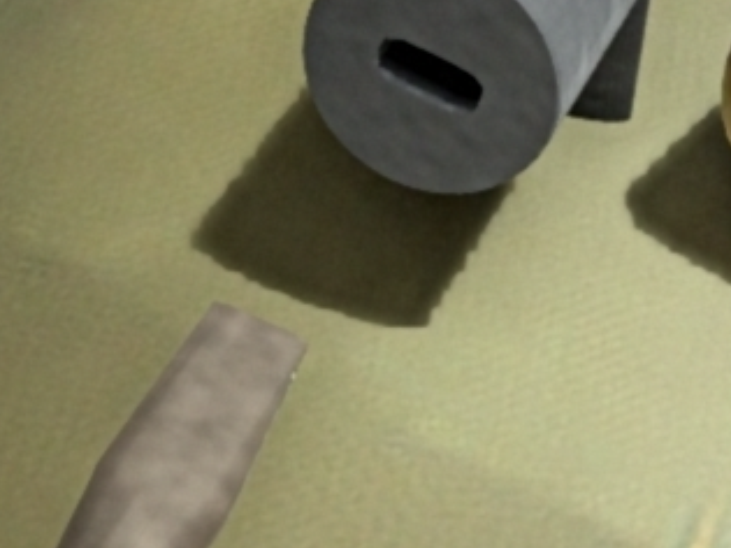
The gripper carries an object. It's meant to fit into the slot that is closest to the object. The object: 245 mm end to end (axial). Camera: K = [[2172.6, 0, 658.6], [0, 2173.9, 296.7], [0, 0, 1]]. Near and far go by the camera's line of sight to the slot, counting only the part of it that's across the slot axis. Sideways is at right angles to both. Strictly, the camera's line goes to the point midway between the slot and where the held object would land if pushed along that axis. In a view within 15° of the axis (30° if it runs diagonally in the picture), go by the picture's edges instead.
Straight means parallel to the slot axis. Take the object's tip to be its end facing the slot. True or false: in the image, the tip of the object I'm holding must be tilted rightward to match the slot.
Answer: True
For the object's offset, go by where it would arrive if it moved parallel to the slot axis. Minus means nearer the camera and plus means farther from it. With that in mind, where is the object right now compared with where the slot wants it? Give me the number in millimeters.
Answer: +2.6 mm
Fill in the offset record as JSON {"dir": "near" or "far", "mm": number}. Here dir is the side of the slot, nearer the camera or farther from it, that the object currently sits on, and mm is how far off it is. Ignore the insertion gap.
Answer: {"dir": "far", "mm": 2.6}
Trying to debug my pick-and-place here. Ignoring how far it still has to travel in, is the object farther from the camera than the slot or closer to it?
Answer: Farther
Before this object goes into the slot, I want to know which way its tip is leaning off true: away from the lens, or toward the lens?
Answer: Away from the lens
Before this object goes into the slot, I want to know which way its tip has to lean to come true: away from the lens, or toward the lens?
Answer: Toward the lens
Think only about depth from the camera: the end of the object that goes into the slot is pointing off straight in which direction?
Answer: Away from the camera
